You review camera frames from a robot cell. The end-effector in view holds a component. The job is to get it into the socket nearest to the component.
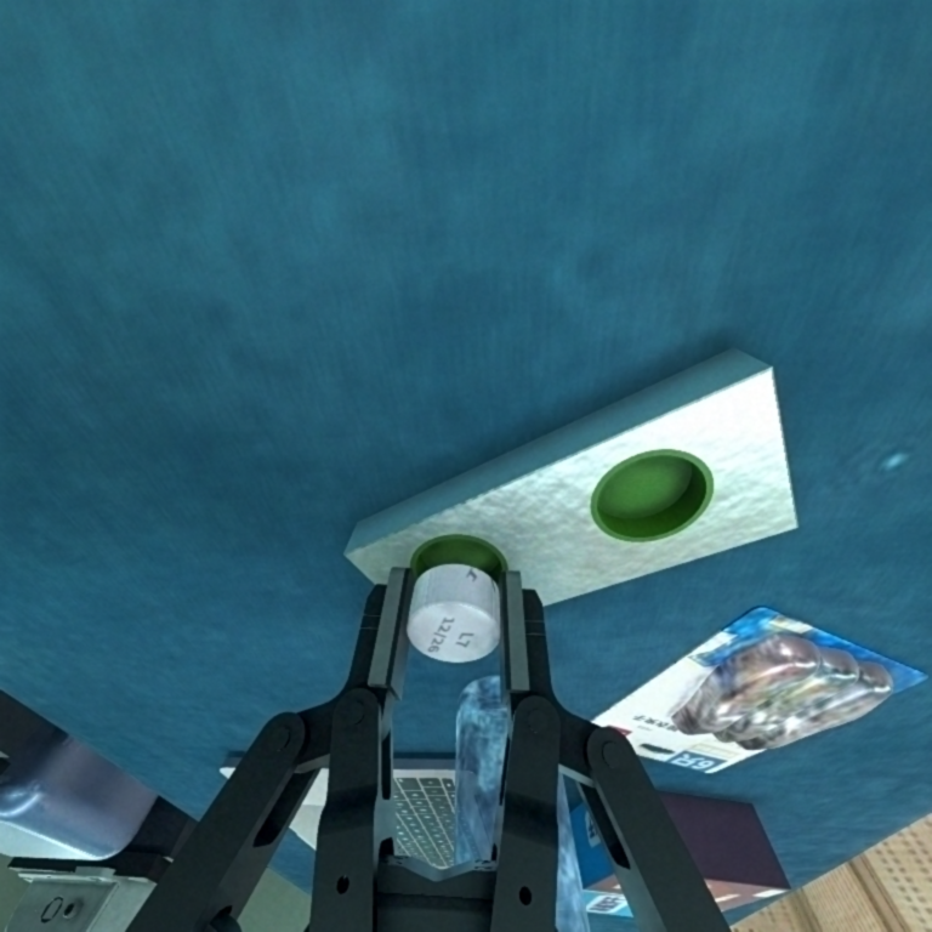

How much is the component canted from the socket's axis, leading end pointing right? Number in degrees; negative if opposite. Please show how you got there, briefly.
Leading end at x=456, y=594
10 mm back along its center line: x=454, y=617
If it were straight, that would be at x=454, y=618
The difference has a component of 0.2 px left
At about 2.84 px/mm, that's 0.2 / 2.84 = 0.1 mm
Its back end leans asin(0.1 / 10) = 1° that way, so its leading end points right
Answer: 1
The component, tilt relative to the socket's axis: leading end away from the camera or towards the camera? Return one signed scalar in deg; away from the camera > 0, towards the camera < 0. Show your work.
Leading end at x=456, y=594
10 mm back along its center line: x=454, y=617
If it were straight, that would be at x=454, y=618
The difference has a component of 0.8 px towards the camera
At about 1.74 px/mm, that's 0.8 / 1.74 = 0.5 mm
Its back end leans asin(0.5 / 10) = 3° that way, so its leading end points away from the camera
Answer: 3
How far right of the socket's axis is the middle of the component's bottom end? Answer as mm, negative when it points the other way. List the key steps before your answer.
Leading end at x=456, y=594, socket at x=458, y=570
Gap along the axis ≈ 11.1 mm
Pushed straight in, it lands at x=458, y=571
Its miss has a component of 0.3 px left
Scale that way ≈ 2.5 px/mm
Offset = 0.3 / 2.5 = 0.1 mm
Answer: -0.1
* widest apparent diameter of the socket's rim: 87 px
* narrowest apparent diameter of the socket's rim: 60 px
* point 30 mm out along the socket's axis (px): x=453, y=641
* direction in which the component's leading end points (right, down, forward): [0.05, -0.50, 0.86]
